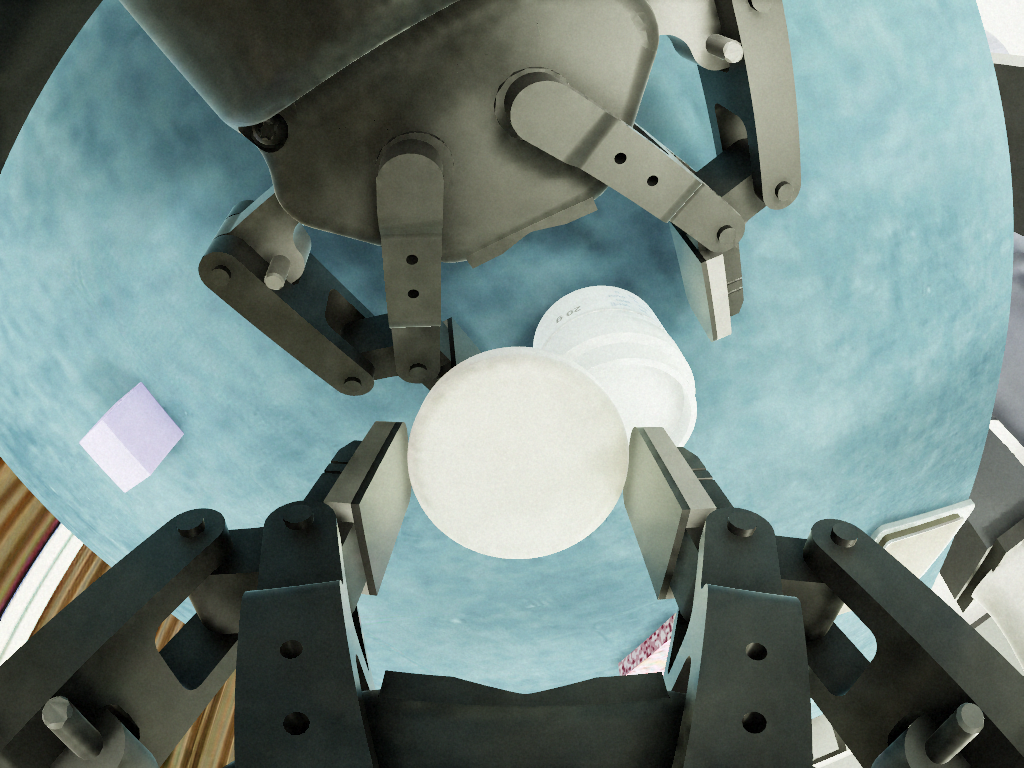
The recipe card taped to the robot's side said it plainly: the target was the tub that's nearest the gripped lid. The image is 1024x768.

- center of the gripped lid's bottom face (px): (517, 451)
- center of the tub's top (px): (623, 426)
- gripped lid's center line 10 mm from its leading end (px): (518, 466)
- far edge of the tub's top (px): (626, 480)
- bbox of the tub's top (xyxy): [546, 358, 696, 480]
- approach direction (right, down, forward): [0.00, -0.55, 0.84]
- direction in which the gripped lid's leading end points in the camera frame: [-0.01, -0.24, 0.97]
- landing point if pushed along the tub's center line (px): (517, 429)

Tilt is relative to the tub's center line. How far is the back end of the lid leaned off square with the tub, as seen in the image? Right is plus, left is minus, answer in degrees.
4°

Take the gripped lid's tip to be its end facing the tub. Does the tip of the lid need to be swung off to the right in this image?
Yes.

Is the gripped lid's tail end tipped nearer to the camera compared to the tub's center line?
yes
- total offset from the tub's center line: 30 mm
